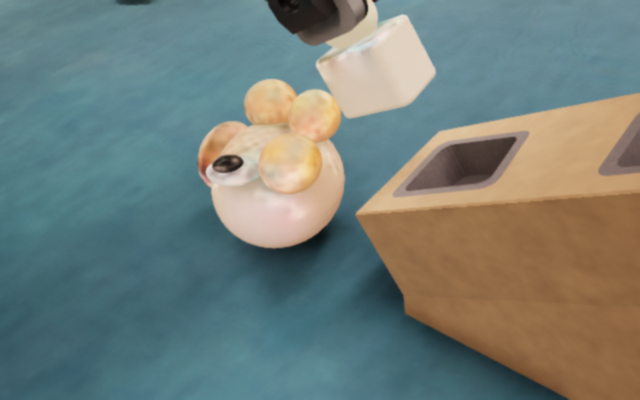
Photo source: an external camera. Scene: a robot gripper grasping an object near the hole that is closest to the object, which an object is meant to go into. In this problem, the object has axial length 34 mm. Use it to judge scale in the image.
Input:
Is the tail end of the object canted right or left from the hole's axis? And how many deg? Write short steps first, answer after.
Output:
Leading end at (394, 95)
20 mm back along its center line: (361, 36)
If it were straight, that would be at (361, 35)
The difference has a component of 0.1 px left
At about 3.56 px/mm, that's 0.1 / 3.56 = 0.0 mm
Its tail end leans asin(0.0 / 20) = 0° that way
=> 0°

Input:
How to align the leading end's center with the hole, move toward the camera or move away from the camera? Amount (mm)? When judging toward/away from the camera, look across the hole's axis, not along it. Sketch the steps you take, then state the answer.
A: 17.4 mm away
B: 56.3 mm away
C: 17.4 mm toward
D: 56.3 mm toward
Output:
Leading end at (394, 95), hole at (463, 162)
Gap along the axis ≈ 21.9 mm
Pushed straight in, it lands at (428, 157)
Its miss has a component of 20.5 px away from the camera
Scale that way ≈ 1.18 px/mm
Offset = 20.5 / 1.18 = 17.4 mm
=> C

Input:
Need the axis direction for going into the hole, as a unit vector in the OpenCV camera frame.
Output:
[0.50, 0.81, 0.31]

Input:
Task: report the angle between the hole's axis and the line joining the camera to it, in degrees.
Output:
69°

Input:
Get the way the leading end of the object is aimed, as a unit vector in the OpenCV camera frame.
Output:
[0.50, 0.80, 0.33]
